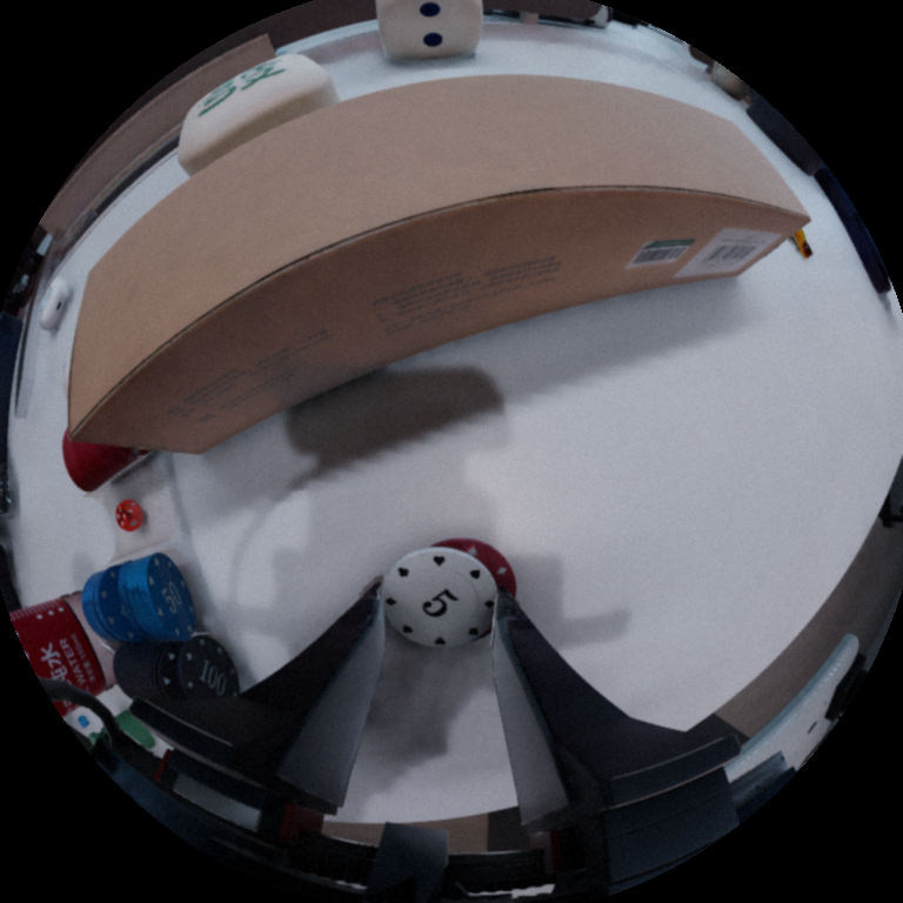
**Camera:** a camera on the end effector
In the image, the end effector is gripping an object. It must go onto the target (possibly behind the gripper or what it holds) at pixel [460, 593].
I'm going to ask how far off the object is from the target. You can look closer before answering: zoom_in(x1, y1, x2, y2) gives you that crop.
zoom_in(310, 460, 610, 760)
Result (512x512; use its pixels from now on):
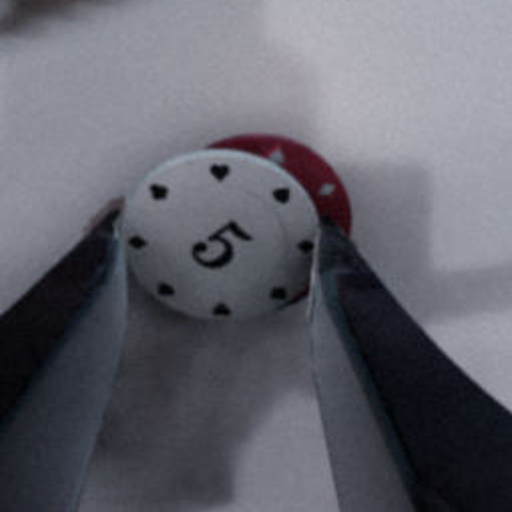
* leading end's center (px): (221, 237)
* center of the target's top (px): (256, 227)
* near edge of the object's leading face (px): (220, 148)
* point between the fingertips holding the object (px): (221, 232)
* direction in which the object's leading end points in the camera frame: [0.03, -0.08, 1.00]
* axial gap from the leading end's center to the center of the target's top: 2.8 mm
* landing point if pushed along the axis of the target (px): (221, 232)

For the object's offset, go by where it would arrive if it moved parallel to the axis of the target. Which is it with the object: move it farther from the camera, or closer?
Move it closer to the camera, 1.1 mm.

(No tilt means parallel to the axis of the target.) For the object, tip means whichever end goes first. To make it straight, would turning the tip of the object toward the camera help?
No

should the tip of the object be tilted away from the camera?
yes
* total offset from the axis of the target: 7.1 mm
